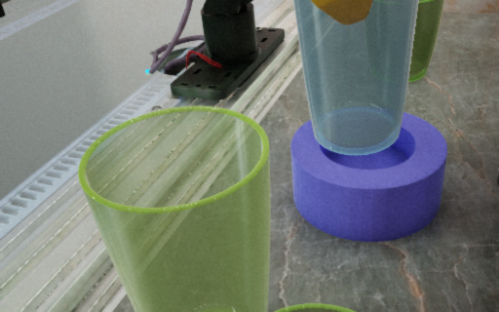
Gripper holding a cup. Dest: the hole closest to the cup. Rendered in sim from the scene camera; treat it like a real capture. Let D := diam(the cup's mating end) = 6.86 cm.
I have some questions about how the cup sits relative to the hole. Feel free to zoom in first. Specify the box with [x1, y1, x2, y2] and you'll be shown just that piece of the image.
[200, 0, 430, 230]
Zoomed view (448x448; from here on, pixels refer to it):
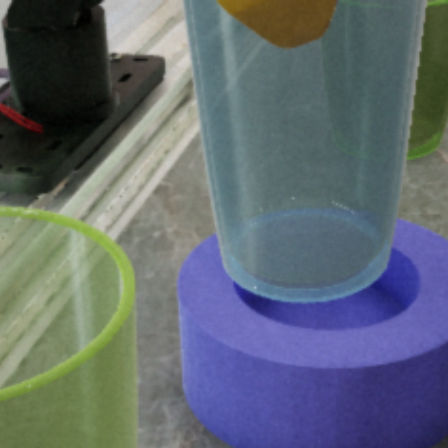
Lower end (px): (304, 255)
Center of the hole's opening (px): (325, 277)
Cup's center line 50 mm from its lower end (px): (303, 141)
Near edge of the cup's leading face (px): (302, 304)
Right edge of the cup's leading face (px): (389, 255)
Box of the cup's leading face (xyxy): [222, 212, 389, 304]
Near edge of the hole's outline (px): (324, 330)
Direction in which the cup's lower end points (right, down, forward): [0.12, 0.80, 0.58]
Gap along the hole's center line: 4 mm
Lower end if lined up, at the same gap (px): (325, 269)
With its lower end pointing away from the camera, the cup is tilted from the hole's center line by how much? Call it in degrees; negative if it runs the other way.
+3
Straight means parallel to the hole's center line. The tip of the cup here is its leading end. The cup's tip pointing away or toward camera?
away
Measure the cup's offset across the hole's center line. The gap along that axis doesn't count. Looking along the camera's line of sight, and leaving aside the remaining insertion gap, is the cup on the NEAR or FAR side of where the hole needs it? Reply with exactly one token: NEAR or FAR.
FAR
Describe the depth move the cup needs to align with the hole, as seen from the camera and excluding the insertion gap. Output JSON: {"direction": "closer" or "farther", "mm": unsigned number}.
{"direction": "closer", "mm": 10}
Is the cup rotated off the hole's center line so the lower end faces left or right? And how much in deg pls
Right, 1°
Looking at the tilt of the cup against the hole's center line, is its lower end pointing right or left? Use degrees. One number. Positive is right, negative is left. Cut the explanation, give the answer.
+1
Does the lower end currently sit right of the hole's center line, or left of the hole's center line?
Left
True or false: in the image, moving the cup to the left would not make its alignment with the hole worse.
False
